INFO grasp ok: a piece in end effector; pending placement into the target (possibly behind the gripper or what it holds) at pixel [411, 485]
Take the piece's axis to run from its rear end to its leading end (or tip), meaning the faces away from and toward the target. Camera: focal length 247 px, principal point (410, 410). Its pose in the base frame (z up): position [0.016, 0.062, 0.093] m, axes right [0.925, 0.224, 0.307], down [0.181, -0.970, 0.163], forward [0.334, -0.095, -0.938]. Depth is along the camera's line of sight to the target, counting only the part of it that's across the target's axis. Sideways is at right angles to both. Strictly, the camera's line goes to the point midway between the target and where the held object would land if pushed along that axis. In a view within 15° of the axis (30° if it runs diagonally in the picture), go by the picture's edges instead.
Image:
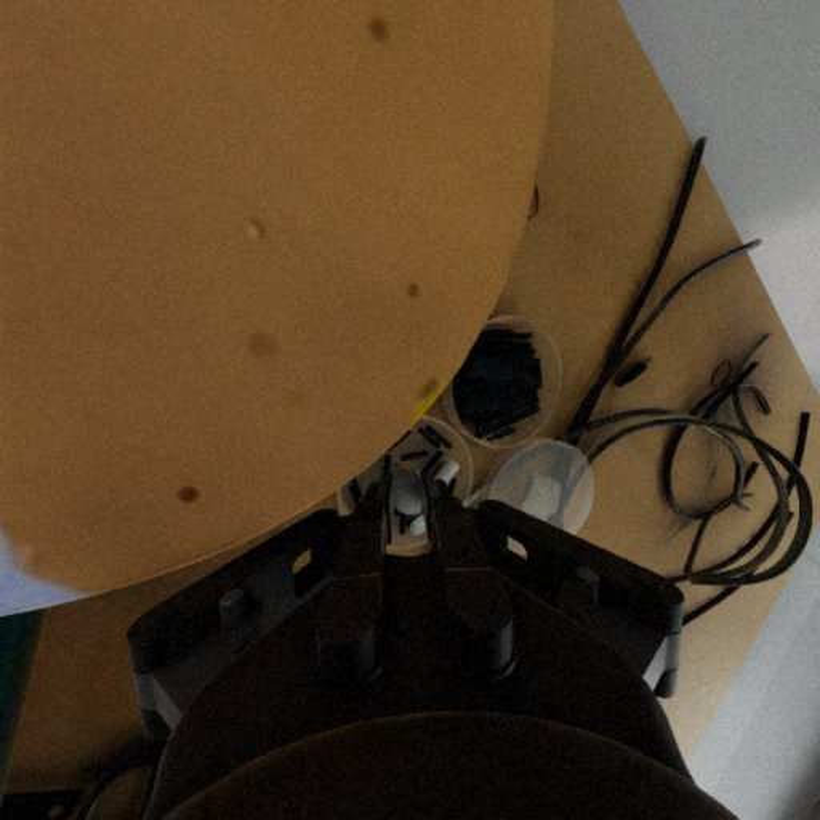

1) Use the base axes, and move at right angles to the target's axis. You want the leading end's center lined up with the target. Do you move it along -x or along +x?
+x

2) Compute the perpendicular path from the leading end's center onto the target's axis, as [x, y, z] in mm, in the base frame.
[4.0, -0.1, 0.0]

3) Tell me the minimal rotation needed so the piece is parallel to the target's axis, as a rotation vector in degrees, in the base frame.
[-11, 13, 0]

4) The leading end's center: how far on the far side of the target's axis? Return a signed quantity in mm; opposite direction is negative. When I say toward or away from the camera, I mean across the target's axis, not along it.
-2.9

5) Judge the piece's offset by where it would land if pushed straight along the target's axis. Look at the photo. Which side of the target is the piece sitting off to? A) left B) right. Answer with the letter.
A

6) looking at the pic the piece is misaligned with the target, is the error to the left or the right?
to the left
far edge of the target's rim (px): (441, 531)
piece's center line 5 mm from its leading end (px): (407, 492)
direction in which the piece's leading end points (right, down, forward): [-0.04, -0.30, 0.95]
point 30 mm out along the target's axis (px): (428, 510)
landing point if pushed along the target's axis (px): (405, 484)
